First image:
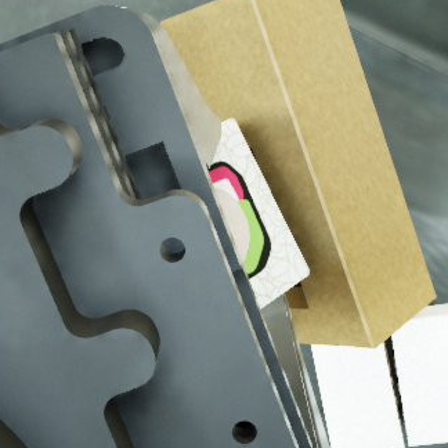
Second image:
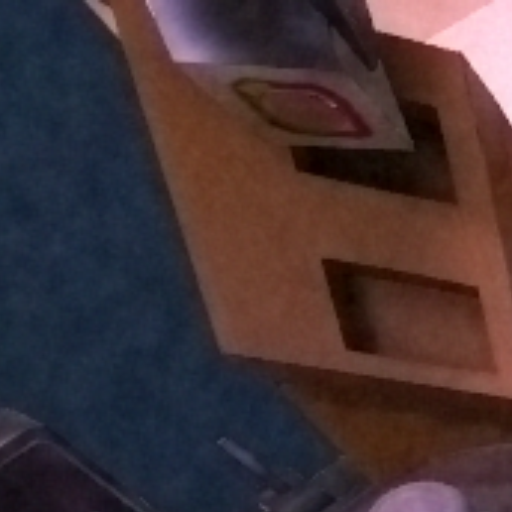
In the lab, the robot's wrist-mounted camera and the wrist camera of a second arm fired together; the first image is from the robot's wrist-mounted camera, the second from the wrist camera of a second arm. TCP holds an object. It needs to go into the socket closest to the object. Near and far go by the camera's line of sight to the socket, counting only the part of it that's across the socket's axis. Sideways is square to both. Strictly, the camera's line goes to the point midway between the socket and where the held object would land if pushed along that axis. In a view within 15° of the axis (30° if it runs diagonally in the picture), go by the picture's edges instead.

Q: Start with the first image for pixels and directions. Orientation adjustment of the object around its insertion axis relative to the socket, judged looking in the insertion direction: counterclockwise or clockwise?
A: clockwise
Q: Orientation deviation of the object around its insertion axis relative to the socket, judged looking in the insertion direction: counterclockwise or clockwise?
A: counterclockwise
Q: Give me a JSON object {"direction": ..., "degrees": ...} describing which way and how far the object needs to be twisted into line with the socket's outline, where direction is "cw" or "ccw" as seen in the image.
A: {"direction": "cw", "degrees": 10}
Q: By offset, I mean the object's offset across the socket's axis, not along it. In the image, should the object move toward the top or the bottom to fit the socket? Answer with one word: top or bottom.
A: bottom
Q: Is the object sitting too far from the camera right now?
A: No
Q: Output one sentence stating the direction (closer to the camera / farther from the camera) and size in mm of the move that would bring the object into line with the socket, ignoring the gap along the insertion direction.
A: Move it 7.6 mm farther from the camera.
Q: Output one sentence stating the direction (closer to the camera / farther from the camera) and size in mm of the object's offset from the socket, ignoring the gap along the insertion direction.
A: The object is 7.6 mm closer to the camera.
